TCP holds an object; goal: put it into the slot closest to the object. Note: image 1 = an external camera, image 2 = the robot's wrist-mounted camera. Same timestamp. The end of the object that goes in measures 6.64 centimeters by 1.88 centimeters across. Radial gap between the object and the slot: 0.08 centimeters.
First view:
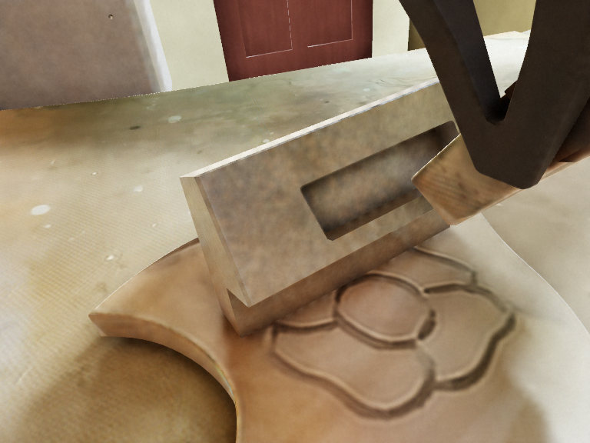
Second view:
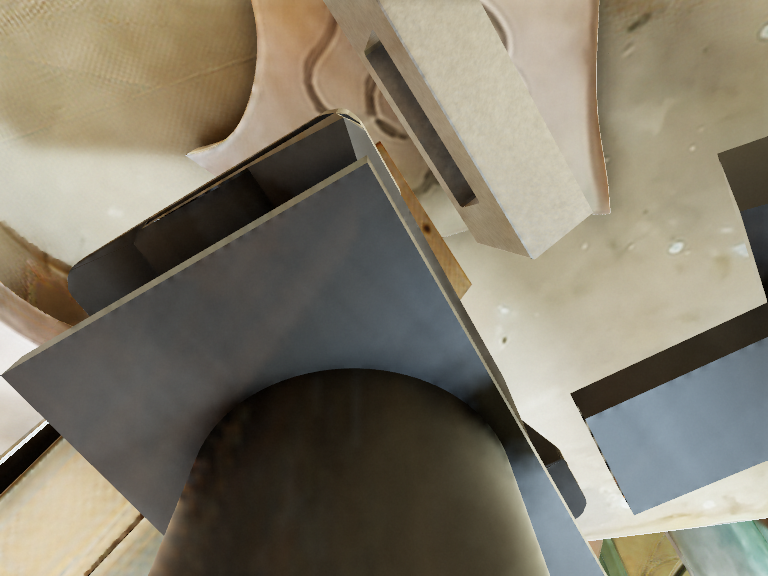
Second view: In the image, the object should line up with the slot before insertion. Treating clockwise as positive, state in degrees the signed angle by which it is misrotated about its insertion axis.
+2.1°

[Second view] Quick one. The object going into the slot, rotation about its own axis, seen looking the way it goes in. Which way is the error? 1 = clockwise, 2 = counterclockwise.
1

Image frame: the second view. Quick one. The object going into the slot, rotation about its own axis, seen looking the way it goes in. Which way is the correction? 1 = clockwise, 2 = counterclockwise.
2

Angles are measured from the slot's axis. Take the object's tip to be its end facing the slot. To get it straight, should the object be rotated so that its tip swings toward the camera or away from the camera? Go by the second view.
Toward the camera

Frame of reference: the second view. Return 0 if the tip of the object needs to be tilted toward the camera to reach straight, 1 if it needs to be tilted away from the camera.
0

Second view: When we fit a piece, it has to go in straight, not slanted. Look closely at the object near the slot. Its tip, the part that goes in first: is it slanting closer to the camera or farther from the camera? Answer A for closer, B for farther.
B

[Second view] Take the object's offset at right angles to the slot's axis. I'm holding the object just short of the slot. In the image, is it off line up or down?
down

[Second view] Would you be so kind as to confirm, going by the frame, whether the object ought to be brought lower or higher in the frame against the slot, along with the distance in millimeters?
Higher, 25.3 mm

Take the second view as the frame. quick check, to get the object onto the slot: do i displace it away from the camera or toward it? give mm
toward the camera, 13.5 mm

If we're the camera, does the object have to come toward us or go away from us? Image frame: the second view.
toward us
